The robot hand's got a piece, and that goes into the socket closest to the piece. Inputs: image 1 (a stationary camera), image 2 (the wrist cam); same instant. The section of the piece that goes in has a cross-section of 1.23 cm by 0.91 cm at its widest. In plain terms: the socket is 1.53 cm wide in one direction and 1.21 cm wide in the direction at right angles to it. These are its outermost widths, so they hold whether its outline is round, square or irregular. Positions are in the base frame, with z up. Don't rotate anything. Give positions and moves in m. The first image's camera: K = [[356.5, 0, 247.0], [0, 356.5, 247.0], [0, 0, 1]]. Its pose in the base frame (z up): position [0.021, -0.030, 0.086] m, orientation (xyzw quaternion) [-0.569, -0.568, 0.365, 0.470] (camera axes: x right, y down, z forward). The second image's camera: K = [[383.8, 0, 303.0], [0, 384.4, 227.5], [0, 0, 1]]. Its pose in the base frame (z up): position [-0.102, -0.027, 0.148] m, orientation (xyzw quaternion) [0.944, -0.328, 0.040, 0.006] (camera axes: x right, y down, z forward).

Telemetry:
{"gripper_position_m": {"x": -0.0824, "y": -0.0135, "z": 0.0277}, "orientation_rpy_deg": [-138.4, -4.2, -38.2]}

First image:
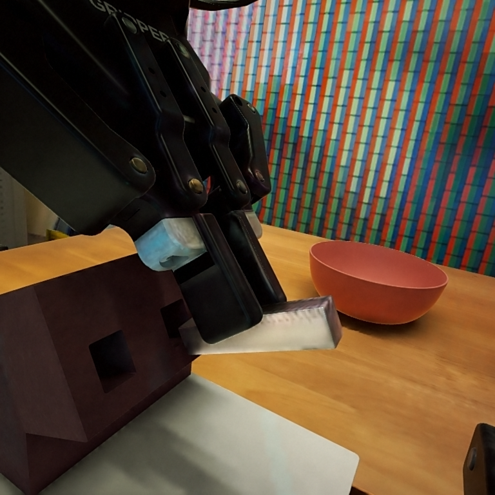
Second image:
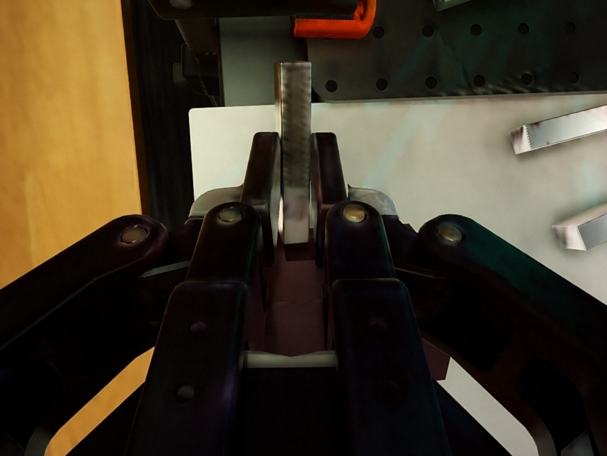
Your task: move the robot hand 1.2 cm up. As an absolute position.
{"x": -0.0824, "y": -0.0135, "z": 0.0397}

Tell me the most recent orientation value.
[-138.4, -4.2, -38.2]
